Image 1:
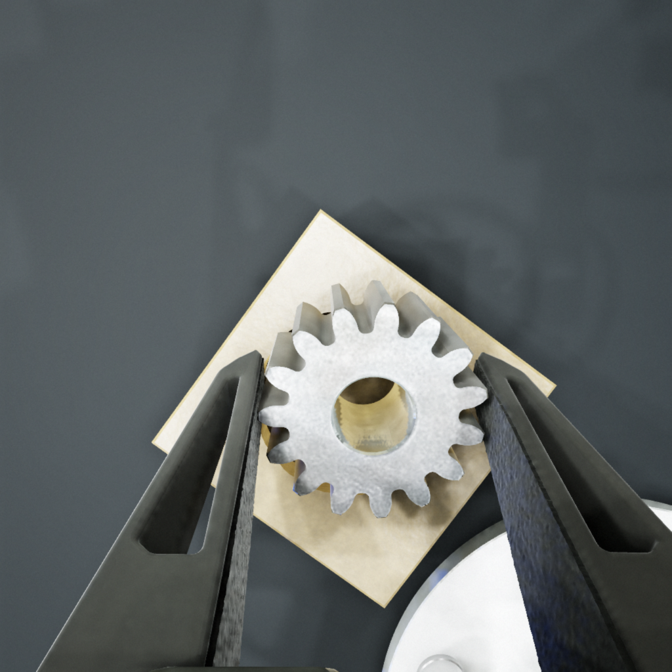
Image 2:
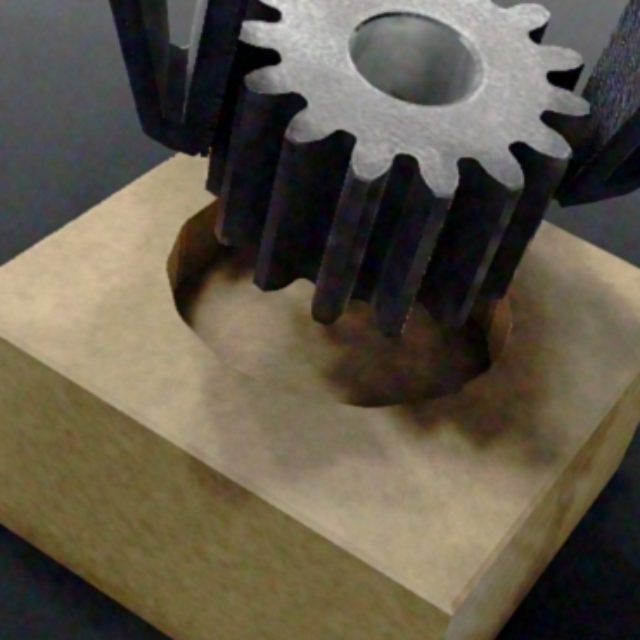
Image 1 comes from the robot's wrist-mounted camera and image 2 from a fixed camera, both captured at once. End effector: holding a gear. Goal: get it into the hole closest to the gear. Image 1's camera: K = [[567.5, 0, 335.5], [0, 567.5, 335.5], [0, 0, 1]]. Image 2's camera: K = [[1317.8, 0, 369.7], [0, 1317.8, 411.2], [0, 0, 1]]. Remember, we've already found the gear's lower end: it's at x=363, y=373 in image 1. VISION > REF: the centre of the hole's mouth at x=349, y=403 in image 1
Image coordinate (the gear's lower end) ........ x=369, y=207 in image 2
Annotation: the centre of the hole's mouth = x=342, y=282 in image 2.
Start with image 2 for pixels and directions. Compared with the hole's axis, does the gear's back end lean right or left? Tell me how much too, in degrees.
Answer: right, 3.4°

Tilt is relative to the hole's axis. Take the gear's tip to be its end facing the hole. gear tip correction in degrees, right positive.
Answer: 3.4

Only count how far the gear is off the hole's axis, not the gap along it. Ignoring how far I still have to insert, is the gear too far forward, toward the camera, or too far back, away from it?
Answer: It's too far back.

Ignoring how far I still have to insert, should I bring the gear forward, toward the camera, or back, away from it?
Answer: I should bring it forward.
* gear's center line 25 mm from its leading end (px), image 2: x=415, y=57
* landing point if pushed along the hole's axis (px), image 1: x=362, y=369
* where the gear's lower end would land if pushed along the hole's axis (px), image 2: x=361, y=244
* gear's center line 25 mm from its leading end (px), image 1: x=373, y=416

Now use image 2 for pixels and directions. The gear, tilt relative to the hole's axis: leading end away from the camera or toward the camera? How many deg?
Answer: away, 9.9°

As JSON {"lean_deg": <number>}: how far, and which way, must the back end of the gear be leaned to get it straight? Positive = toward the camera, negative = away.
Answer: {"lean_deg": -9.9}
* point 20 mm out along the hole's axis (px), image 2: x=369, y=151
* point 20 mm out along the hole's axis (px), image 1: x=352, y=422

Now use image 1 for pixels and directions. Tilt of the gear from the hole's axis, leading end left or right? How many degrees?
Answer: left, 1.4°

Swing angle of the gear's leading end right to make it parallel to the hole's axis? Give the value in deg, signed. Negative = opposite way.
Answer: 1.4
